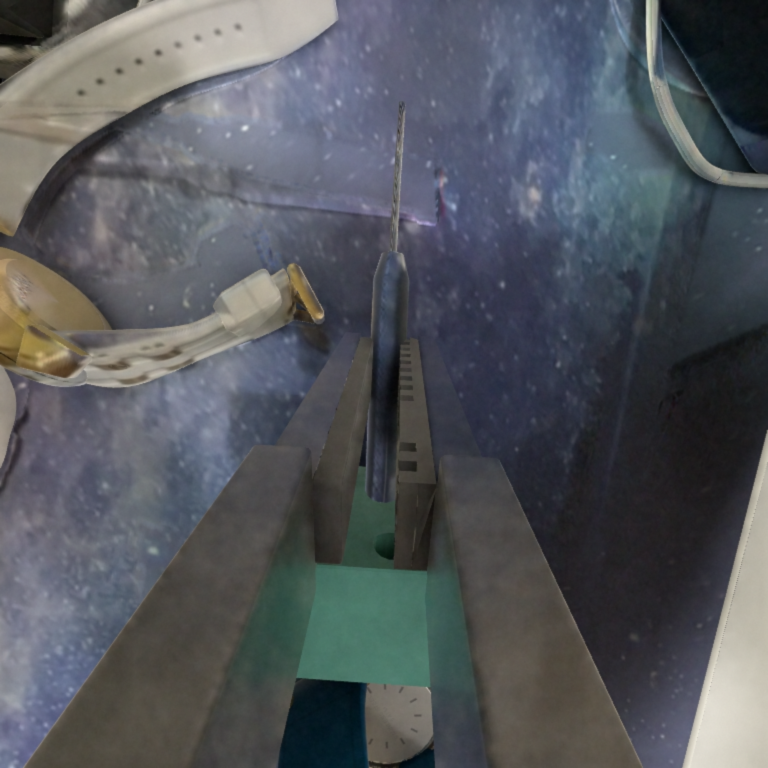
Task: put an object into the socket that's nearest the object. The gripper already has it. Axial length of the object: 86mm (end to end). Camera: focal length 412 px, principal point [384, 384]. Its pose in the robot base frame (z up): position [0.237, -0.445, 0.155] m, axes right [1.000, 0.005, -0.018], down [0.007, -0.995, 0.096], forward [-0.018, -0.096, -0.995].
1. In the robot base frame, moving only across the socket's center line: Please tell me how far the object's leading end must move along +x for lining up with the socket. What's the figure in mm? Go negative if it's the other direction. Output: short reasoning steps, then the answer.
Move right ≈ 2.8 mm, along [1.00, -0.05, 0.02]
Move to the far side ≈ -0.1 mm, along [0.02, 0.00, -1.00]
x: 2.8 × 1.0 + -0.1 × 0.02 = 2.8 mm
Answer: 2.8
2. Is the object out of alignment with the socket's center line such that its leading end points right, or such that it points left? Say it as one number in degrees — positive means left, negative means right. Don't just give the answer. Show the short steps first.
Leading end at [383, 494]
50 mm back along its center line: [392, 273]
If it were straight, that would be at [395, 274]
The difference has a component of 3.2 px left
At about 4.57 px/mm, that's 3.2 / 4.57 = 0.7 mm
Its tail end leans asin(0.7 / 50) = 1° that way, so its leading end points right
Answer: -1
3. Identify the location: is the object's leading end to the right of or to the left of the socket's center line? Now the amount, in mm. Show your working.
Leading end at [383, 494], socket at [392, 545]
Gap along the axis ≈ 12.0 mm
Pushed straight in, it lands at [380, 544]
Its miss has a component of 12.2 px left
Scale that way ≈ 4.28 px/mm
Offset = 12.2 / 4.28 = 2.9 mm
Answer: Left, 2.9 mm
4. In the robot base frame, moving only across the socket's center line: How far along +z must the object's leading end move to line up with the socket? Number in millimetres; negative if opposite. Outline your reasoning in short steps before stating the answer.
Move right ≈ 2.8 mm, along [1.00, -0.05, 0.02]
Move to the far side ≈ -0.1 mm, along [0.02, 0.00, -1.00]
z: 2.8 × 0.02 + -0.1 × -1.0 = 0.2 mm
Answer: 0.2
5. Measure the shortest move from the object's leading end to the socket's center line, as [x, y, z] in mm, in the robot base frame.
[2.8, -0.1, 0.1]
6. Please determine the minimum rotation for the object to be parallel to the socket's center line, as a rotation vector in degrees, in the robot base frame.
[-1, 0, -1]
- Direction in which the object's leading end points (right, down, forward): [-0.04, 0.99, 0.11]
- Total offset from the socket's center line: 2.8 mm
